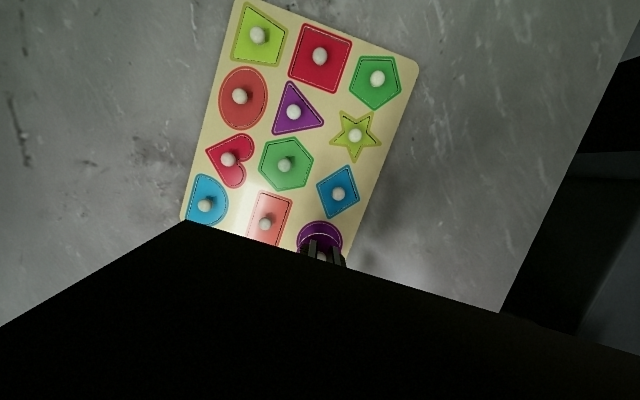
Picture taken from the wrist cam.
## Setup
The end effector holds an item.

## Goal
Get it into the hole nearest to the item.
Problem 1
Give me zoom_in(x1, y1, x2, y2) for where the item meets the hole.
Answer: zoom_in(270, 210, 370, 310)
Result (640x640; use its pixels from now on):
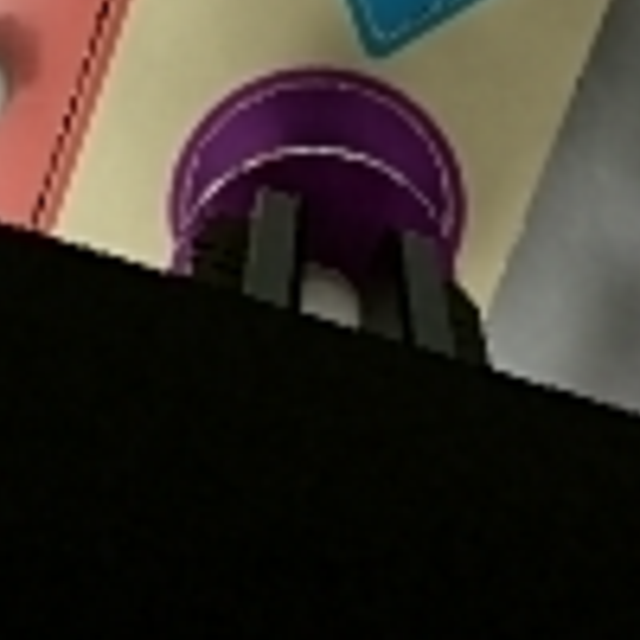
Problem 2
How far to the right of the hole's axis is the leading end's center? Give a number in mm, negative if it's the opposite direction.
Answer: -1
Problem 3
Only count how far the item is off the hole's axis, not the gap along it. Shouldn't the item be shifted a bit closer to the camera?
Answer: Yes
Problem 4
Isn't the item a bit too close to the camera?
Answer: No
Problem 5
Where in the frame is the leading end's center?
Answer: (312, 288)
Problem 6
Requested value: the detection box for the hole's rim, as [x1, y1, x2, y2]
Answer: [186, 83, 448, 334]
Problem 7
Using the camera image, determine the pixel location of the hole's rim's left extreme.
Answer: (185, 211)
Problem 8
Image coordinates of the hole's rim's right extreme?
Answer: (448, 211)
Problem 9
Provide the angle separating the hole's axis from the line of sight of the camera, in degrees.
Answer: 20°
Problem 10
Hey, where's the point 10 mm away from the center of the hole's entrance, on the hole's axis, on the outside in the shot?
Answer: (317, 233)
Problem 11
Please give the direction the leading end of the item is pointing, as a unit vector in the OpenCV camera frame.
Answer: [-0.04, -0.08, 1.00]
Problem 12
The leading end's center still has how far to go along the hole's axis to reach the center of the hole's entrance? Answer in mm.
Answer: Hard to tell from this far: roughly 7 to 32 mm. A closer look would settle it.
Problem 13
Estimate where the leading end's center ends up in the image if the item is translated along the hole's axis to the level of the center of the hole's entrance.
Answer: (312, 223)
